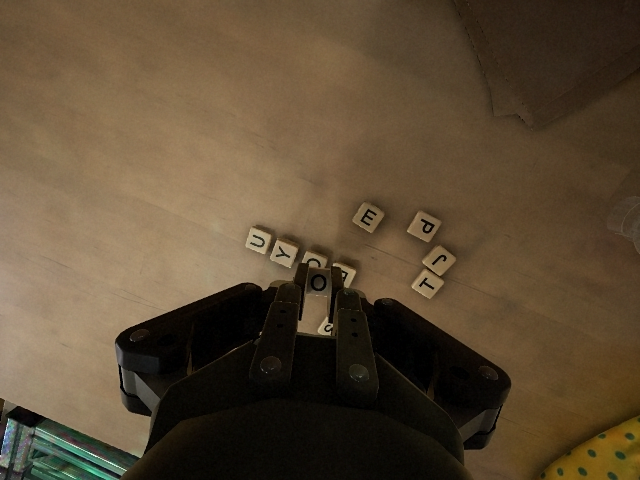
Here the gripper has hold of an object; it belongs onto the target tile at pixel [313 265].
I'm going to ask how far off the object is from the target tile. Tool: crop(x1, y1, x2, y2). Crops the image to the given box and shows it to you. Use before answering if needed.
crop(270, 210, 370, 310)
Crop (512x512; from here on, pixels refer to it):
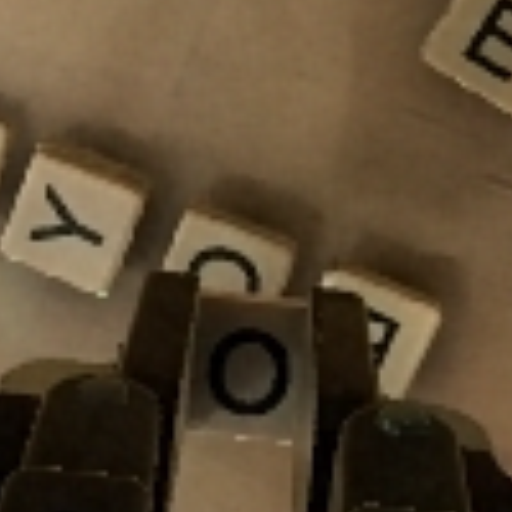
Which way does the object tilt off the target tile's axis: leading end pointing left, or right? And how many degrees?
1° left
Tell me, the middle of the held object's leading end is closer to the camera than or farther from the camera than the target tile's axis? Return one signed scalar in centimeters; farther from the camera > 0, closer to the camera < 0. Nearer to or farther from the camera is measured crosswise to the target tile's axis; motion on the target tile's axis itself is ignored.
-0.26
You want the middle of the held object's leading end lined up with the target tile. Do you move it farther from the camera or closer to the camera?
farther
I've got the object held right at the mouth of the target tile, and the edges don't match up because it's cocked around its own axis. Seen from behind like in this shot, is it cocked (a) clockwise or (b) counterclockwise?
b
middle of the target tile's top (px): (221, 281)
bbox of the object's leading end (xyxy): [172, 286, 326, 438]
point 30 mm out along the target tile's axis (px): (191, 358)
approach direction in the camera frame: [0.11, -0.26, 0.96]
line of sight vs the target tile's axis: 22°
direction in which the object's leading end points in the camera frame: [0.05, -0.11, 0.99]
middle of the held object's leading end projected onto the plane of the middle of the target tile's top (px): (271, 282)
